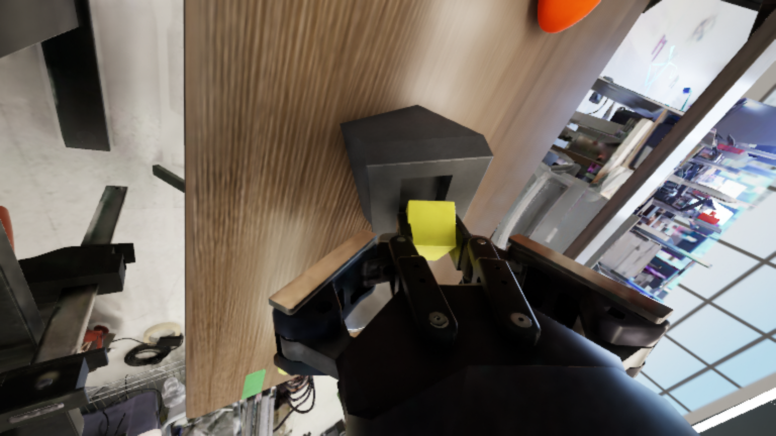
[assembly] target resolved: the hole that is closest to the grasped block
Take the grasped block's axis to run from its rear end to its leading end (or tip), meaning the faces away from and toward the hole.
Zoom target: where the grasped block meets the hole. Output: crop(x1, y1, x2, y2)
crop(320, 140, 470, 290)
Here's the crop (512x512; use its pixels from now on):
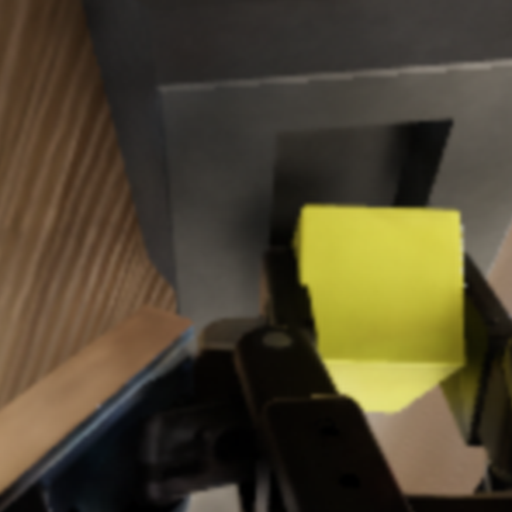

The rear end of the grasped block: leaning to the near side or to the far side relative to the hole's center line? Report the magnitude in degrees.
Far side, 13°

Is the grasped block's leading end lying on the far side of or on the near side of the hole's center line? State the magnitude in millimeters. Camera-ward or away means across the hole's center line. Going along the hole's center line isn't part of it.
Near side, 1.9 mm

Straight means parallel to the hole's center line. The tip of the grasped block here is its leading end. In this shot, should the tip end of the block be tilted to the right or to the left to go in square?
It should be tilted to the left.
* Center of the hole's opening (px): [346, 224]
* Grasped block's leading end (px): [355, 257]
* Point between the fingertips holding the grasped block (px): [362, 292]
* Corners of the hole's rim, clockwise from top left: [277, 132], [454, 118], [397, 293], [263, 305]
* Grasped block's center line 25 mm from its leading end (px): [358, 371]
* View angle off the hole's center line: 56°
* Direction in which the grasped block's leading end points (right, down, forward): [0.02, -0.95, 0.31]
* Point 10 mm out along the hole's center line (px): [354, 261]
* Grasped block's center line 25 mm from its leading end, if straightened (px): [379, 360]
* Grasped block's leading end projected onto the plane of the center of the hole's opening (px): [347, 219]
